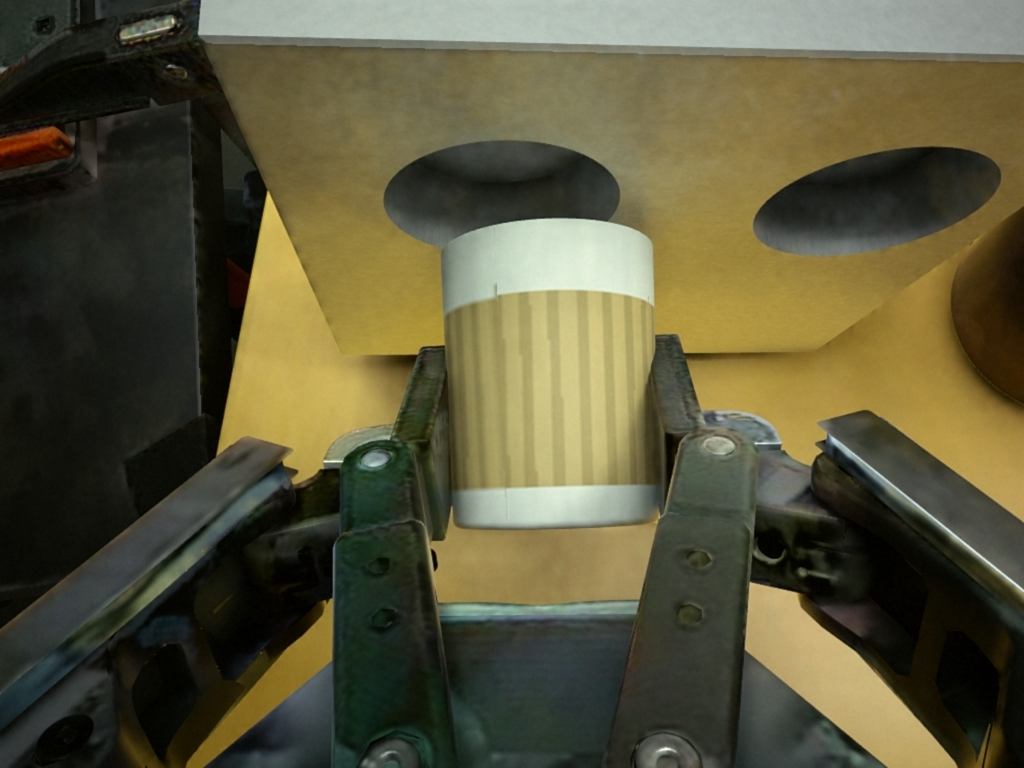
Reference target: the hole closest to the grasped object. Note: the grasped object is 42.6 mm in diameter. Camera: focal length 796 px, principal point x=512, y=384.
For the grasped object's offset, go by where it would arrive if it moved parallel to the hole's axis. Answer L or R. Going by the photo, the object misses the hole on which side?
R
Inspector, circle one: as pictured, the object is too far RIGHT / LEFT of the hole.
Right
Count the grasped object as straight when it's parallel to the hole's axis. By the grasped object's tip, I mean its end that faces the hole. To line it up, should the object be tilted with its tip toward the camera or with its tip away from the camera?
Tilt it 6.9° with its tip away from the camera.
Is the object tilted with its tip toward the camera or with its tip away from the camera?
It's tilted 6.9° with its tip toward the camera.
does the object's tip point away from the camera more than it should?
no
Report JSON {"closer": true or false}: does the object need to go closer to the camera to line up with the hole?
{"closer": true}
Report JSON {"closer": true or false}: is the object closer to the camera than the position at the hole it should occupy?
{"closer": false}
